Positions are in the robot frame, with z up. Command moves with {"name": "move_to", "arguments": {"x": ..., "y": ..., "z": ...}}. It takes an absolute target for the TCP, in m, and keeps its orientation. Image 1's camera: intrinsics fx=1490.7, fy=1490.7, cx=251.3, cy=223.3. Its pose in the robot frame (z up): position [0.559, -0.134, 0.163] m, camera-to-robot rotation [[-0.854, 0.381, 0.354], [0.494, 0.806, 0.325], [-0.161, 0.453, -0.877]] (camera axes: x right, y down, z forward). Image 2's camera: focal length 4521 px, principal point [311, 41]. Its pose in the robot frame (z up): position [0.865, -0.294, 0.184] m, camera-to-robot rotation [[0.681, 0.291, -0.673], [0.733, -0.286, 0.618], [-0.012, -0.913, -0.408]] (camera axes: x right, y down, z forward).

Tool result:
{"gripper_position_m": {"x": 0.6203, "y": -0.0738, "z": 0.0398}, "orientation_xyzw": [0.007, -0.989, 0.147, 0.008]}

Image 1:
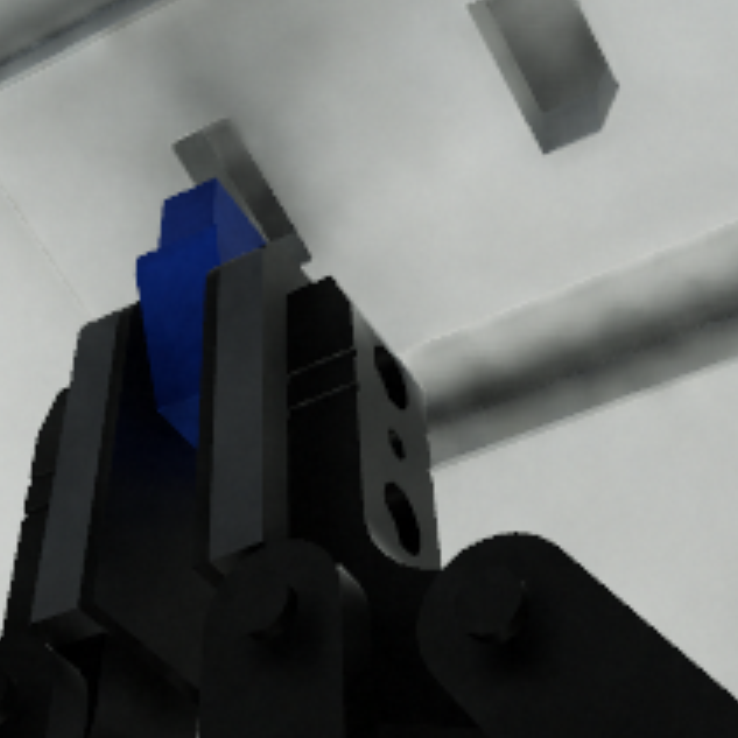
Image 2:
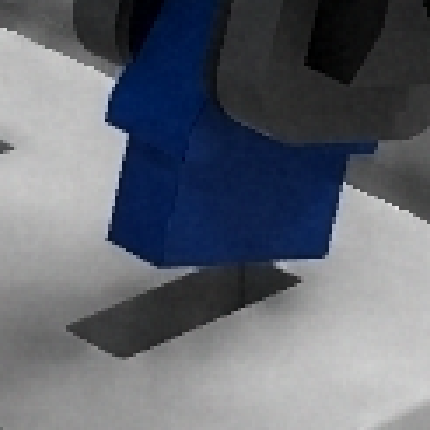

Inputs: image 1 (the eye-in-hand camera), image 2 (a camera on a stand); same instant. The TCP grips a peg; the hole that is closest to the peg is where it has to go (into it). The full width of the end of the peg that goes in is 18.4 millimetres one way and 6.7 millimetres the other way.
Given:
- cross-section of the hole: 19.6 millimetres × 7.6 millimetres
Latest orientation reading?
[0.007, -0.989, 0.147, 0.008]
